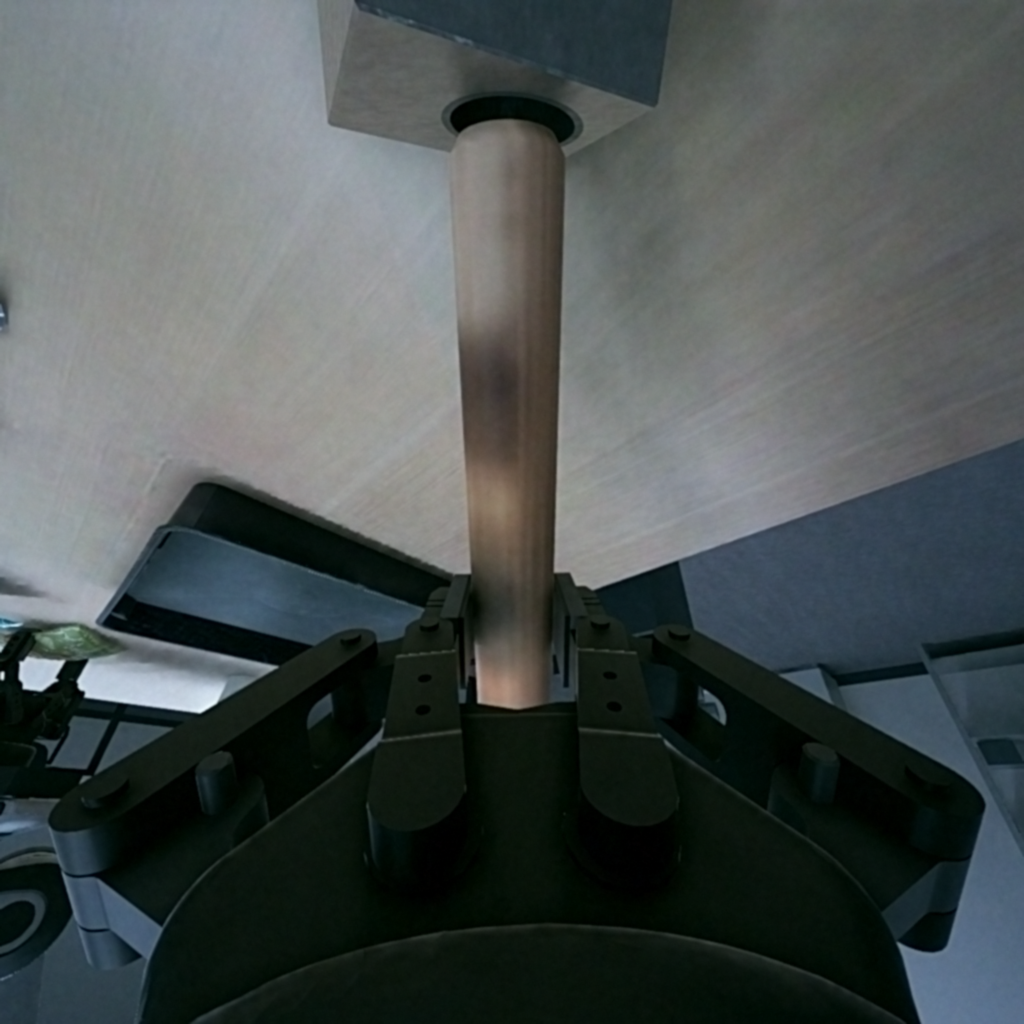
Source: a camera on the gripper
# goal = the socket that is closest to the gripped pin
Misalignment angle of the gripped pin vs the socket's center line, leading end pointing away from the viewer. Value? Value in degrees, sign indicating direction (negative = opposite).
0

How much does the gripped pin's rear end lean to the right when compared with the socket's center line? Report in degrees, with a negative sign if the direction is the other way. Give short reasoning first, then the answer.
Leading end at (506, 140)
50 mm back along its center line: (509, 371)
If it were straight, that would be at (497, 371)
The difference has a component of 12.0 px to the right
At about 3.69 px/mm, that's 12.0 / 3.69 = 3.3 mm
Its rear end leans asin(3.3 / 50) = 4° that way, so its leading end points to the left
Answer: +4

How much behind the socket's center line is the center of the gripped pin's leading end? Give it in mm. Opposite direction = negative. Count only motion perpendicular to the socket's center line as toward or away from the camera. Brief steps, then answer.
Leading end at (506, 140), socket at (512, 126)
Gap along the axis ≈ 3.6 mm
Pushed straight in, it lands at (507, 120)
Its miss has a component of 5.3 px toward the viewer
Scale that way ≈ 1.87 px/mm
Offset = 5.3 / 1.87 = 2.8 mm
Answer: -2.8

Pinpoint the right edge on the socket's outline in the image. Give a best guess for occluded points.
(574, 130)

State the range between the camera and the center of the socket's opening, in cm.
13.4 cm

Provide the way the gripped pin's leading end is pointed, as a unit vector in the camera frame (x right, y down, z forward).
[-0.01, -0.92, -0.39]
